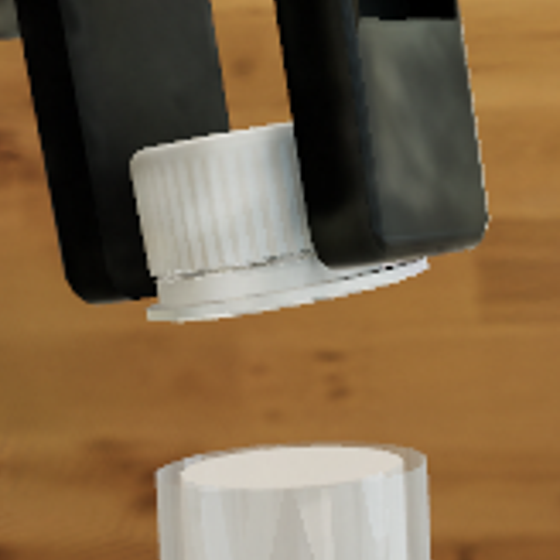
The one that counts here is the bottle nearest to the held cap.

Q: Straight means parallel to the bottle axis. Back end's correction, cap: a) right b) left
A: a
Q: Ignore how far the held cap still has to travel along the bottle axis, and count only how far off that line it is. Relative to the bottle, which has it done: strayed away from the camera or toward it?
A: toward
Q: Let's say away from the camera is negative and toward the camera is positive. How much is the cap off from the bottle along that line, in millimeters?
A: +5.4 mm
